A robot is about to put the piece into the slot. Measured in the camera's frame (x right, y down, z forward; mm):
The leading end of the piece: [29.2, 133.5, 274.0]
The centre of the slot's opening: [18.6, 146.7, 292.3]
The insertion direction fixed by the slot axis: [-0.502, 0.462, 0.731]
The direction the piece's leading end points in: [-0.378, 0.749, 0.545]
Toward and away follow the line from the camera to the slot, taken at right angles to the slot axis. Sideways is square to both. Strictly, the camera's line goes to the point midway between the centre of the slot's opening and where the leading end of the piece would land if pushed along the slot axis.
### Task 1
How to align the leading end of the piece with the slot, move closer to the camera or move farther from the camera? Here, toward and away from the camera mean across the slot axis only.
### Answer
Farther

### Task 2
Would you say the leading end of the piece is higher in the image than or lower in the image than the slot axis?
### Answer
Higher

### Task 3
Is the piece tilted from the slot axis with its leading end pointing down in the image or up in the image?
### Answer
Down
